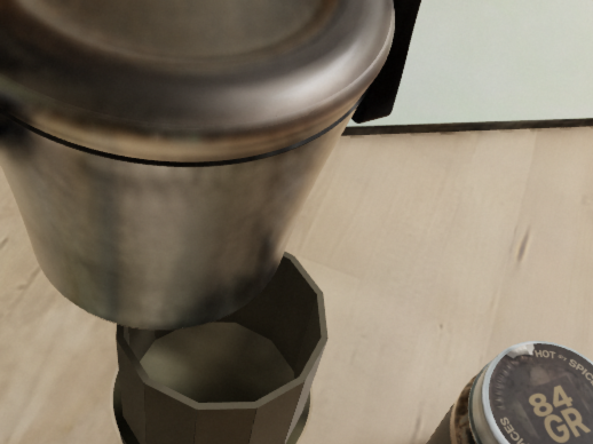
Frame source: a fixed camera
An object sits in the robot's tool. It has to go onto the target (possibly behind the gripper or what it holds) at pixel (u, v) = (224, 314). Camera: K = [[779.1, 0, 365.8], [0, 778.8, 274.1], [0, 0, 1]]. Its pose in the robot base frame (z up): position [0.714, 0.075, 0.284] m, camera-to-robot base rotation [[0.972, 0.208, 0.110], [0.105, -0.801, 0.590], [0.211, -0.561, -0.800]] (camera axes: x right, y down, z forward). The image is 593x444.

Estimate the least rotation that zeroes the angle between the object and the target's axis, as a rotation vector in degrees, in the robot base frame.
[1, -1, 0]
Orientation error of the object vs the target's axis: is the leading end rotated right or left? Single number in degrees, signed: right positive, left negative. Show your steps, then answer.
Leading end at [163, 228]
50 mm back along its center line: [172, 20]
If it were straight, that would be at [164, 22]
The difference has a component of 8.1 px right
At about 6.99 px/mm, that's 8.1 / 6.99 = 1.2 mm
Its upper end leans asin(1.2 / 50) = 1° that way, so its leading end points left
Final answer: -1
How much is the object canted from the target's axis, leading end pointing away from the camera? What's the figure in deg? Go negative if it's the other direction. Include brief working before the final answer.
If it were straight, the object would be seen about 37° from end-on
It's seen about 38° from end-on
Its upper end leans 38 - 37 = 1° away from the camera, so its leading end points towards the camera
Final answer: -1
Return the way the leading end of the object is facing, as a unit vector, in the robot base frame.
[-0.02, -0.02, -1.00]
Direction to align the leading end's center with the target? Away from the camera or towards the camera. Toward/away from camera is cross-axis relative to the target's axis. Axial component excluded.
Towards
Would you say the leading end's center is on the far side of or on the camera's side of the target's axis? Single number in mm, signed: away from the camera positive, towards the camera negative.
13.5
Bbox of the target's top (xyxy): [115, 231, 327, 409]
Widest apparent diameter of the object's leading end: 253 px
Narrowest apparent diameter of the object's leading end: 191 px
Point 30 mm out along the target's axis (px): [236, 224]
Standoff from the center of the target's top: 9.9 mm
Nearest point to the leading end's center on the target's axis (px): [228, 288]
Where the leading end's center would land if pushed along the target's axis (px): [163, 256]
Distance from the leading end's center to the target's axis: 18.8 mm
